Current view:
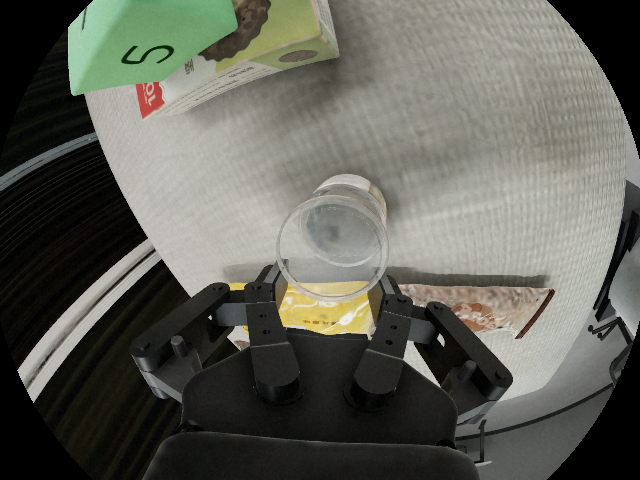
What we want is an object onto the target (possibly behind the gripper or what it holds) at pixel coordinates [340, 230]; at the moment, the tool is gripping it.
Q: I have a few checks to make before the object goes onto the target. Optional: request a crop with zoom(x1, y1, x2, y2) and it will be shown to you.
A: zoom(250, 170, 430, 350)
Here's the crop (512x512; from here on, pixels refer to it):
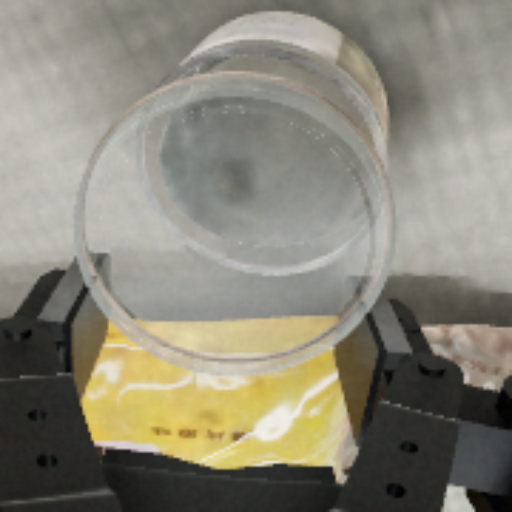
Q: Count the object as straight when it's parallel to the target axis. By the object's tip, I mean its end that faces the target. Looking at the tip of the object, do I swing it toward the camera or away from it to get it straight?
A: Toward
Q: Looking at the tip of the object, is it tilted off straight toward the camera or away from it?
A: Away
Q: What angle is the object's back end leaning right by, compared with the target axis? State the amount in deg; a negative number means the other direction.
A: 8.0
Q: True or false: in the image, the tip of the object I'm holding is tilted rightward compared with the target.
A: False
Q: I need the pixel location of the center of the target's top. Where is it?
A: (257, 172)
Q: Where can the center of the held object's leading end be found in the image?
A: (234, 229)
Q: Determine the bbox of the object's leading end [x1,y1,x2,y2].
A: [79, 70, 392, 361]
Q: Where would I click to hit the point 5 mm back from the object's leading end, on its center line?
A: (234, 240)
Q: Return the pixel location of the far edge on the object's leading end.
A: (188, 354)
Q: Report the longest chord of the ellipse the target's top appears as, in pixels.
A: 262 px
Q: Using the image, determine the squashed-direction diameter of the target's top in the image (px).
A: 224 px
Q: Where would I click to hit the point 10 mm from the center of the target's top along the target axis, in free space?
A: (248, 195)
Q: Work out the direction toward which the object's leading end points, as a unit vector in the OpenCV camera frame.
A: [0.07, -0.36, 0.93]
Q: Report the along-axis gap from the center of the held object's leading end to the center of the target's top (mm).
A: 22 mm
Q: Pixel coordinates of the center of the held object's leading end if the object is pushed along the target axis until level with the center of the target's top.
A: (257, 175)
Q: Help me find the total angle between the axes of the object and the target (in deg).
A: 16.6 deg
